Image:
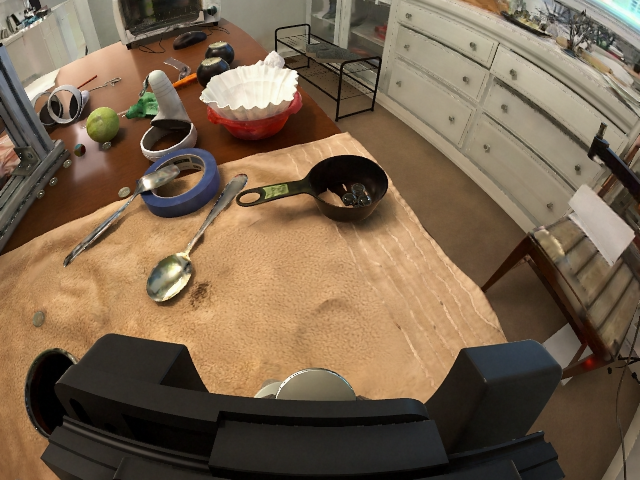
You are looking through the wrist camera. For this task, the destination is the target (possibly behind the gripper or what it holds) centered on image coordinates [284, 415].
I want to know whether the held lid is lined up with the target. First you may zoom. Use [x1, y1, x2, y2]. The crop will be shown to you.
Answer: [230, 250, 460, 480]
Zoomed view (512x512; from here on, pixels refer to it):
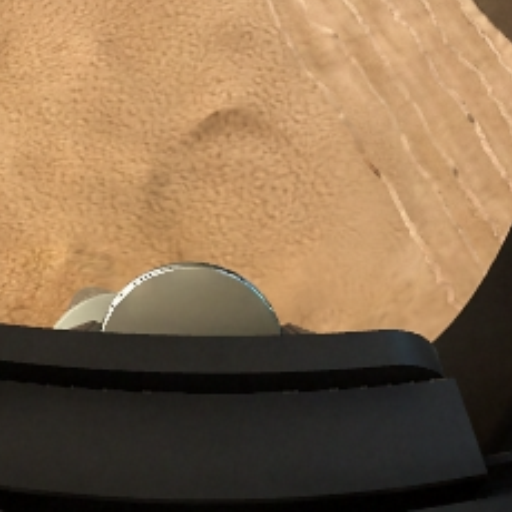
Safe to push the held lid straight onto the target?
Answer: Not yet. Swing the held lid's back end 10° toward the top of the picture, pivoting on its leading end. Shift the held lid 16.7 mm left and 4.4 mm toward the bottom of the picture. Then guide it straight on.
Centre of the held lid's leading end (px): [190, 350]
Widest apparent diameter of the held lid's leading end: 186 px
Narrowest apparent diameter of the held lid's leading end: 174 px
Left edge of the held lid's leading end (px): [97, 348]
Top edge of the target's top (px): [122, 291]
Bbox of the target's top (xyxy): [41, 292, 200, 443]
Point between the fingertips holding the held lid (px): [186, 338]
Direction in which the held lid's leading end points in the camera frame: [-0.02, 0.42, 0.91]
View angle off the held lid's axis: 6°
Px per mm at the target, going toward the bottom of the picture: 4.0
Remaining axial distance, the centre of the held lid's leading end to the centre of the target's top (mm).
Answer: Can't tell exactly when looking along the axis: roughly 1 to 19 mm. A side view would settle it.
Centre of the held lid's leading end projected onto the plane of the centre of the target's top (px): [190, 351]
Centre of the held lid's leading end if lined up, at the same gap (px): [118, 367]
